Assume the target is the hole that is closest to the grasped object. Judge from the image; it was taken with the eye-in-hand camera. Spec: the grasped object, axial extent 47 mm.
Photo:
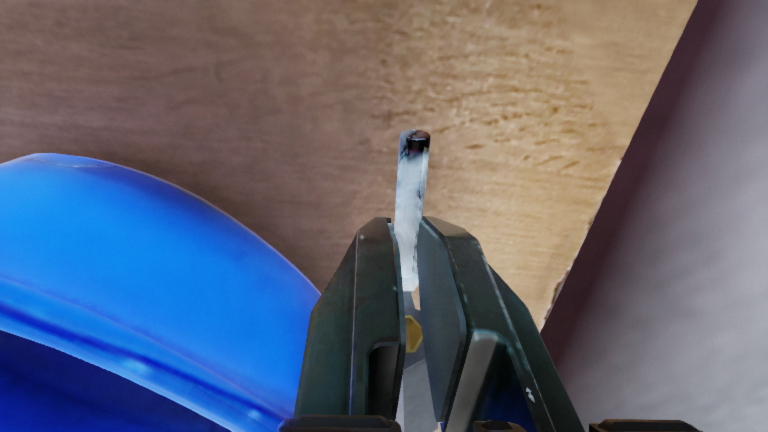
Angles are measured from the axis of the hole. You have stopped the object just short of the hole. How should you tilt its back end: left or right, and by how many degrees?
Left, 5°
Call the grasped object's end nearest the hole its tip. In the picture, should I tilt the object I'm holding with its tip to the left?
No
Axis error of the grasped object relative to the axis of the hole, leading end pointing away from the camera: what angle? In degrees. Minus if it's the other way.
1
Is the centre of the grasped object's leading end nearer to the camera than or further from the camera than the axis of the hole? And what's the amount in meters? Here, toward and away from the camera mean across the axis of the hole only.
Further, 0.0004 m
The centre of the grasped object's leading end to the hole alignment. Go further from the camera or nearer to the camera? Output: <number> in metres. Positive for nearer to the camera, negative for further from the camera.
0.0004
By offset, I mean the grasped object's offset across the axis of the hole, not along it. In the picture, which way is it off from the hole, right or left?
right
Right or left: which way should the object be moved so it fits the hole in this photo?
left
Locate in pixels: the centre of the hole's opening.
(399, 333)
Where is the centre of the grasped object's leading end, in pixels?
(403, 280)
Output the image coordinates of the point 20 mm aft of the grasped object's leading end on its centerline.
(407, 225)
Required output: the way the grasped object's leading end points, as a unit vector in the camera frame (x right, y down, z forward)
[-0.04, 0.85, 0.53]
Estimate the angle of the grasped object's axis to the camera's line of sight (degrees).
49°
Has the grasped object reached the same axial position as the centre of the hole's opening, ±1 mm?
No
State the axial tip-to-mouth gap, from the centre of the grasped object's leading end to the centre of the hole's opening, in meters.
0.0225 m
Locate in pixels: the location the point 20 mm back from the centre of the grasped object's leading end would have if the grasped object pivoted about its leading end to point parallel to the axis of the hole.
(402, 224)
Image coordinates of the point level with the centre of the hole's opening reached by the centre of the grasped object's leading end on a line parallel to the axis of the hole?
(404, 332)
